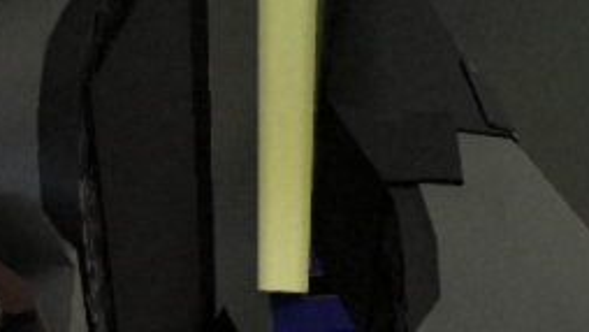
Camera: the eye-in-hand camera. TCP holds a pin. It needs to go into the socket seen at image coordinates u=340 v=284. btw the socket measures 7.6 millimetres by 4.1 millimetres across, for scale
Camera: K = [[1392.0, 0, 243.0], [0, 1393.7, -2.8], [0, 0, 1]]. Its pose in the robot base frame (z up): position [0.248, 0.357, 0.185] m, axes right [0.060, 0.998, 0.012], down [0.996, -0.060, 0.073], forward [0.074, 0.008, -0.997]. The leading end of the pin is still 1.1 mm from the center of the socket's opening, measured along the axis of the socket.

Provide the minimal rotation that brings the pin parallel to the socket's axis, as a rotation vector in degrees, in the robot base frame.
[1, -13, 2]
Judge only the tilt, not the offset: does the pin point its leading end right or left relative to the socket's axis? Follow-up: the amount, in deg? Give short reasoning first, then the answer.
Leading end at (283, 284)
30 mm back along its center line: (286, 68)
If it were straight, that would be at (271, 34)
The difference has a component of 15.3 px right
At about 10.03 px/mm, that's 15.3 / 10.03 = 1.5 mm
Its back end leans asin(1.5 / 30) = 3° that way, so its leading end points left
Final answer: Left, 3°
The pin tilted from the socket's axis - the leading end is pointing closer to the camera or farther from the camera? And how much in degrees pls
Farther, 13°
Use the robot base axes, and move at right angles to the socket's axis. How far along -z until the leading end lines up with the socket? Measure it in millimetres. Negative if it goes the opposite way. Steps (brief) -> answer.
Move right ≈ 6.2 mm, along [0.02, 1.00, 0.05]
Move farther from the camera ≈ 1.4 mm, along [-0.30, 0.05, -0.95]
z: 6.2 × 0.05 + 1.4 × -0.95 = -1.0 mm
Final answer: 1.0
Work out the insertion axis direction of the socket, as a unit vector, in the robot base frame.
[0.95, 0.00, -0.30]
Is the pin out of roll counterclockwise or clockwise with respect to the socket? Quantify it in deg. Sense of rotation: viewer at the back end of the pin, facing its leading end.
Clockwise, 5°
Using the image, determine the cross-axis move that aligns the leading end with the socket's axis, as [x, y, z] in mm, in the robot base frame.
[-0.3, 6.3, -1.1]
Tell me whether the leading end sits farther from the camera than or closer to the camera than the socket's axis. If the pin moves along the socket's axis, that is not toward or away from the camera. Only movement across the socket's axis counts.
Closer
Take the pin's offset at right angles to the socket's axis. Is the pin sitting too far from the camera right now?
No
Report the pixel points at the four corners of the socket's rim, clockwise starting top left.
(304, 275), (372, 271), (376, 292), (307, 296)
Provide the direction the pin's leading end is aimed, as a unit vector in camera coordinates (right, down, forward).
[0.01, 0.82, 0.57]
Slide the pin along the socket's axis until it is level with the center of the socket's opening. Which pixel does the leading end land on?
(284, 293)
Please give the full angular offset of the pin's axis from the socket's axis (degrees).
13°
